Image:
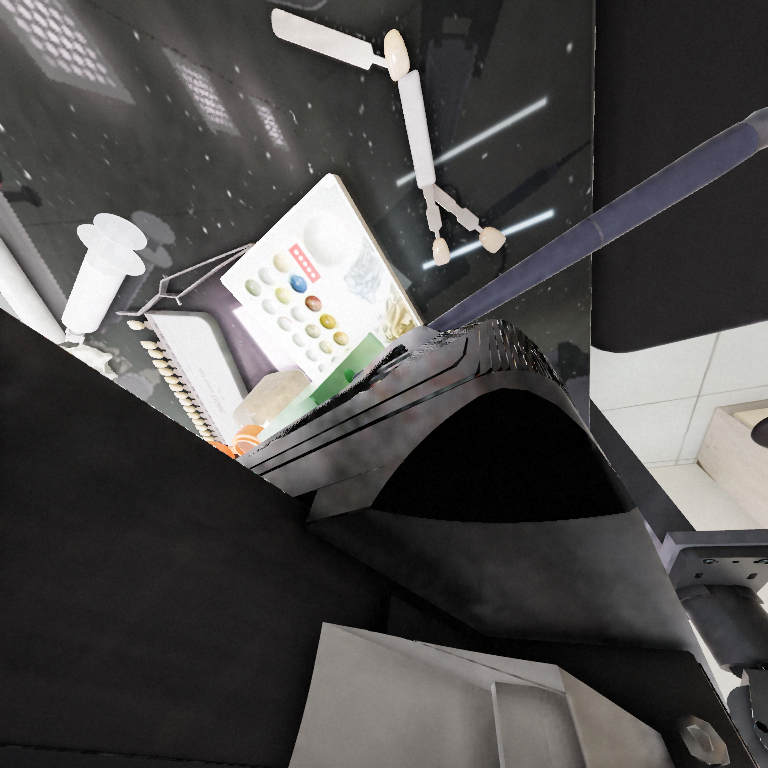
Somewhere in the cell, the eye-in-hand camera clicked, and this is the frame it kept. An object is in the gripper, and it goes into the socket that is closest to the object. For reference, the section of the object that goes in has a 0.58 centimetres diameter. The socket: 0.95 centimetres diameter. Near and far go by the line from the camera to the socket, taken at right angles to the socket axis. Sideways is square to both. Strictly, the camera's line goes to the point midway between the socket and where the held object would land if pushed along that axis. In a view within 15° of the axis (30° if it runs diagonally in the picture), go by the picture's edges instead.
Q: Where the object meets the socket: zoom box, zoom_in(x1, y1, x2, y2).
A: zoom_in(300, 340, 400, 440)
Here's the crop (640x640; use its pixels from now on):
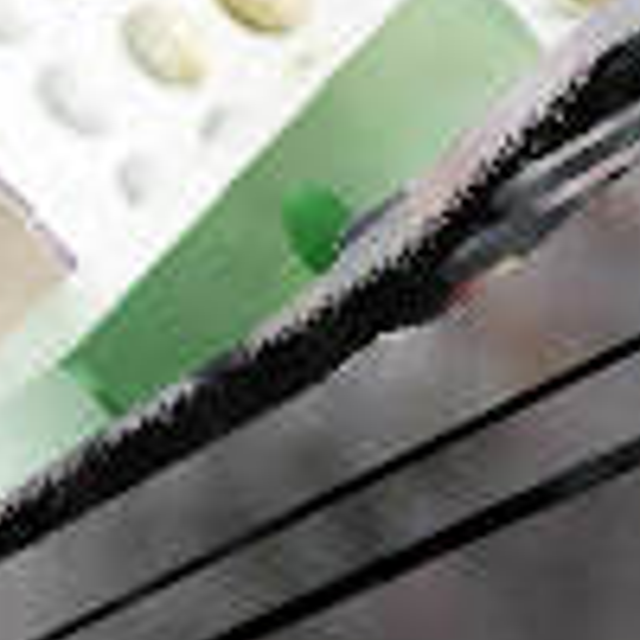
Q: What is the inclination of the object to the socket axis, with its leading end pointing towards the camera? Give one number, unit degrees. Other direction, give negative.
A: 3
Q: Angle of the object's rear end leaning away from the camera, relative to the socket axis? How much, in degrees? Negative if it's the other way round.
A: 3
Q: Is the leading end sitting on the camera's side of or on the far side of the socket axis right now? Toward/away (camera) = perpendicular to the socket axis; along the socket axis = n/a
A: camera's side
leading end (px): [351, 262]
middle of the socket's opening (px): [331, 239]
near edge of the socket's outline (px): [301, 260]
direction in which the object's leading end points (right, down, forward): [-0.78, 0.45, 0.44]
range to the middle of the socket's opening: 12.3 cm
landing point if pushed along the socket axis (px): [317, 286]
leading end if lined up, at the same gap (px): [364, 215]
